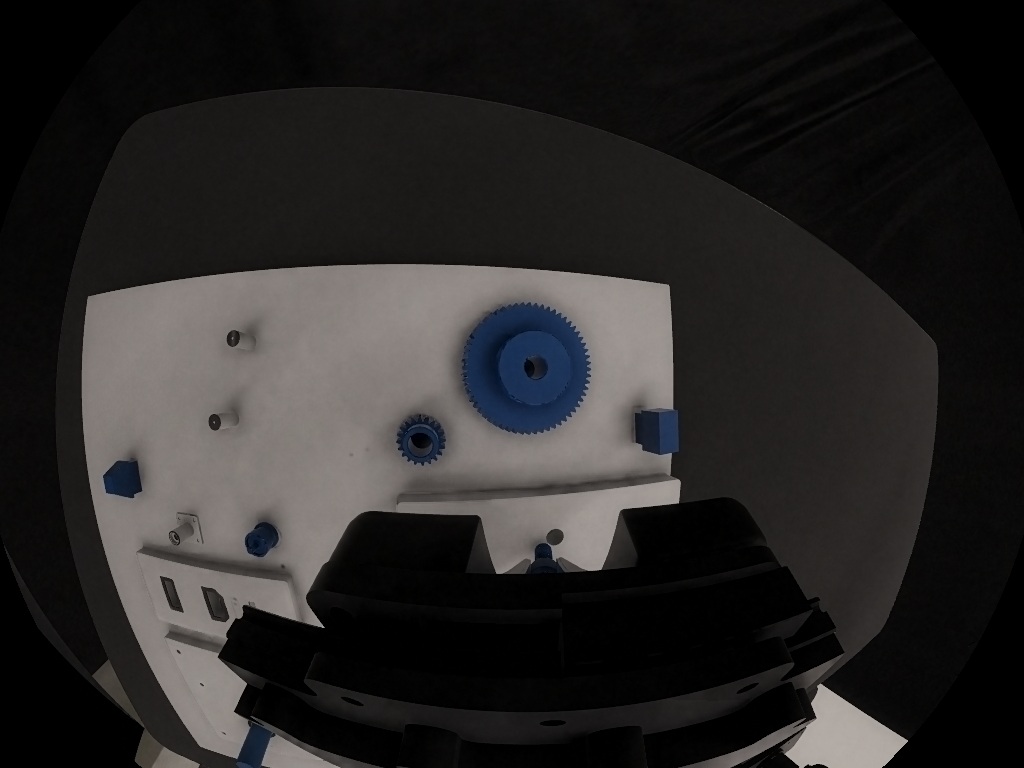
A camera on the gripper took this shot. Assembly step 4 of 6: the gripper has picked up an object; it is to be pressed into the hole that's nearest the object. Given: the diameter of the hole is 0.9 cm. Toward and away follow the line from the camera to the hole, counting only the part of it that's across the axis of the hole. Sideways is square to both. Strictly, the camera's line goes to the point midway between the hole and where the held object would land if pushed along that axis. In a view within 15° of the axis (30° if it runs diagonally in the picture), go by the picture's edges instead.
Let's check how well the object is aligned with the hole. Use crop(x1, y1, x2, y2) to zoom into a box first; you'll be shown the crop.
crop(490, 500, 590, 600)
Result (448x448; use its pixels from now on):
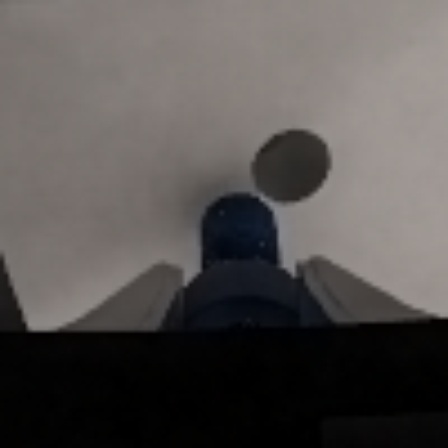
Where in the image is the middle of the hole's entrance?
[291, 167]
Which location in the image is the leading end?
[237, 224]
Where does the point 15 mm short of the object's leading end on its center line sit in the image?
[241, 287]
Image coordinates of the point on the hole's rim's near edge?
[270, 139]
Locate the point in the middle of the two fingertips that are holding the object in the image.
[234, 294]
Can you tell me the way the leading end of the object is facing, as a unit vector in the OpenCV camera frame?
[0.06, 0.00, 1.00]
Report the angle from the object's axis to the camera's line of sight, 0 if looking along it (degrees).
26
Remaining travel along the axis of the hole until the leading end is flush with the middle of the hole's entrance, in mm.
3.5 mm
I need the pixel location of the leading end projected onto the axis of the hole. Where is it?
[301, 178]
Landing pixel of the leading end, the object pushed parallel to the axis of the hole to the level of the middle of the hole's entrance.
[228, 211]
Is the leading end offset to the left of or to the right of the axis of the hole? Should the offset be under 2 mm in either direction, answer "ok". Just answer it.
left
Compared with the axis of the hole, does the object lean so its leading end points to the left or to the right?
right
